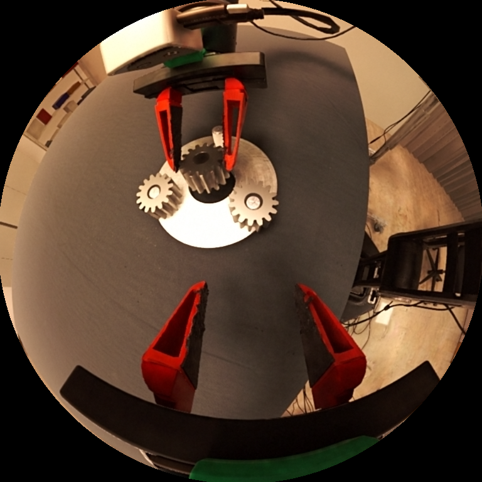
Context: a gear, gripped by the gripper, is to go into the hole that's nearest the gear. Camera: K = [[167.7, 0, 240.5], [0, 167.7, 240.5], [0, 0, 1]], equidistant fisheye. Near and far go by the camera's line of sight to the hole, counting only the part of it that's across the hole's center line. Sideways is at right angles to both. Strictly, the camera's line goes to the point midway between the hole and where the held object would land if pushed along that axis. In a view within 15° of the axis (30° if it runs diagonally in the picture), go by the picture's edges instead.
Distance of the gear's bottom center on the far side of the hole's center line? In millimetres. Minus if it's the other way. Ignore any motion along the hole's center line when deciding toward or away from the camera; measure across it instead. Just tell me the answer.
-0.9

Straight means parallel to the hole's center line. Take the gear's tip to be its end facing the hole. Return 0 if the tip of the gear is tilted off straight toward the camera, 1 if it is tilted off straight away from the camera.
0

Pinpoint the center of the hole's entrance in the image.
[211, 181]

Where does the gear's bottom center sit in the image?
[208, 176]

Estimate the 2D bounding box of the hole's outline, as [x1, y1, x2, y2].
[188, 162, 235, 204]

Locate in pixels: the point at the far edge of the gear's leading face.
[203, 162]

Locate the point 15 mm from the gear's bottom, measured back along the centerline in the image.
[204, 165]

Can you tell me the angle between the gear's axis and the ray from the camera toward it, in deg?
43

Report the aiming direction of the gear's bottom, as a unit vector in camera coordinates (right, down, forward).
[0.09, 0.30, 0.95]

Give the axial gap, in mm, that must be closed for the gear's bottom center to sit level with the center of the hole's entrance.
14.2 mm

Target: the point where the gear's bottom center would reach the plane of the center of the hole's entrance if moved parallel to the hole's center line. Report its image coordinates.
[211, 182]
